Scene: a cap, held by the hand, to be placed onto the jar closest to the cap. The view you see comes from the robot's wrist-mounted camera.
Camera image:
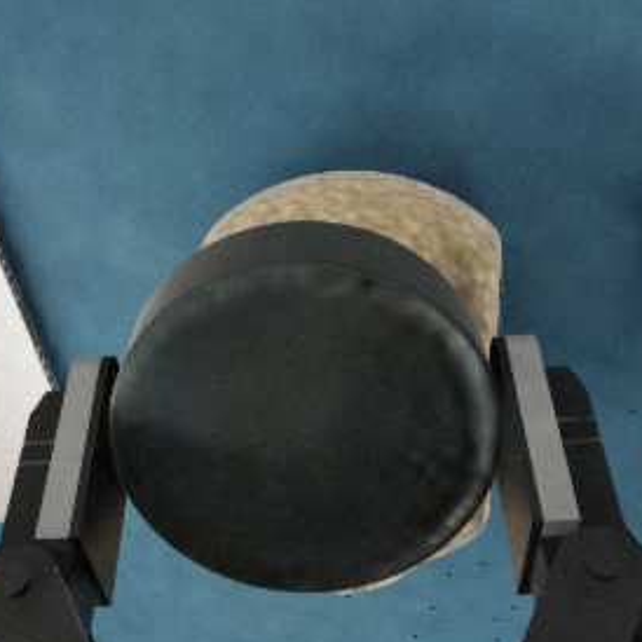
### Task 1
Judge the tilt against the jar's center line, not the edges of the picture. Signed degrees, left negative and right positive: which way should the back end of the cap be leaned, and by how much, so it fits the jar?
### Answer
-11°

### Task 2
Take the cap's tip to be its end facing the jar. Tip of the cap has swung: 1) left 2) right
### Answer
1

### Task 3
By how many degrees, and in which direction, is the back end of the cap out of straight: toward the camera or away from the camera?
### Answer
3°, toward the camera

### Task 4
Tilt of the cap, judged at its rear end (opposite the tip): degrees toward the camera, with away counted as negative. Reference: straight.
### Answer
3°

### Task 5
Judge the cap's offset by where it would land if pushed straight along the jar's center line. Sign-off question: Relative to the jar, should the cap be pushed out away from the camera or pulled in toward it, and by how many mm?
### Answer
Out away from the camera, 28.0 mm

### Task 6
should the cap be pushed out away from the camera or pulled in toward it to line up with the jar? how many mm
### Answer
pushed out away from the camera, 28.0 mm
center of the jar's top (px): [311, 491]
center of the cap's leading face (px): [305, 387]
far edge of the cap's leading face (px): [259, 523]
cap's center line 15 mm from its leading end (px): [304, 433]
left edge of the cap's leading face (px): [130, 341]
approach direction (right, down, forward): [0.24, -0.44, 0.86]
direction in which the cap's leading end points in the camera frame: [0.05, -0.45, 0.89]
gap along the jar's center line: 7.5 mm
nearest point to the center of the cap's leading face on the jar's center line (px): [304, 514]
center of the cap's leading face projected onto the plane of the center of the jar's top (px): [313, 367]
